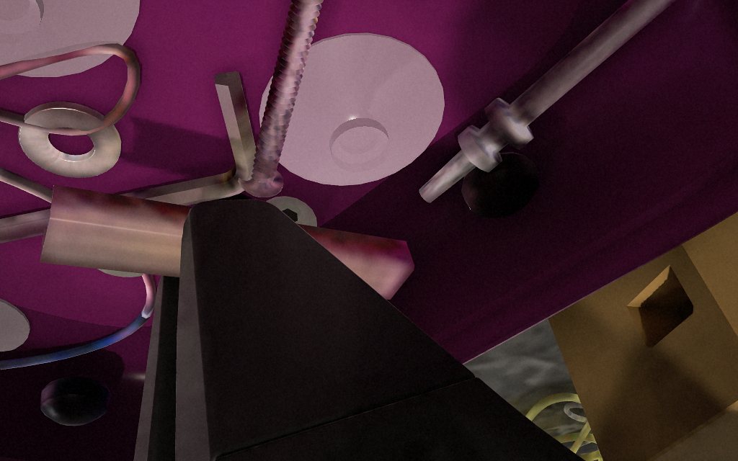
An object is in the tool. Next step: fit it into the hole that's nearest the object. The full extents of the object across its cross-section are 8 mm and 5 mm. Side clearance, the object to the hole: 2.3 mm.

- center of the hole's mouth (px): [659, 308]
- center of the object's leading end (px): [397, 271]
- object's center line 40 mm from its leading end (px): [104, 233]
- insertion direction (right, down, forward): [0.94, 0.10, 0.33]
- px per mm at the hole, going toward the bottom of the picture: 5.7
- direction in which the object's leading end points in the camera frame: [0.86, 0.14, 0.49]
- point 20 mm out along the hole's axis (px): [563, 300]
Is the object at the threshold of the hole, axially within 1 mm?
no
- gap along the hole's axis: 50.9 mm
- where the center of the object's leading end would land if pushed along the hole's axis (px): [670, 295]
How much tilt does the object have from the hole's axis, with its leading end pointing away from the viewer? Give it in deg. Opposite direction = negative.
+10
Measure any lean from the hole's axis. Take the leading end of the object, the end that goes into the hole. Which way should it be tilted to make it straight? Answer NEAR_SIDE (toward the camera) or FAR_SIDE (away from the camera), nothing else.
NEAR_SIDE
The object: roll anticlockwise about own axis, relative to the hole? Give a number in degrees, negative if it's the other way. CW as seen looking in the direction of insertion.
+1
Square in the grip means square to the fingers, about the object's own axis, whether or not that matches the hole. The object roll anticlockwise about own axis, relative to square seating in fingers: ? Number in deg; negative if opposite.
+1
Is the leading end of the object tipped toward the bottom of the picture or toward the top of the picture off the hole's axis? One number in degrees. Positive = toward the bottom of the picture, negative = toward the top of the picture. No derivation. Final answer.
+2
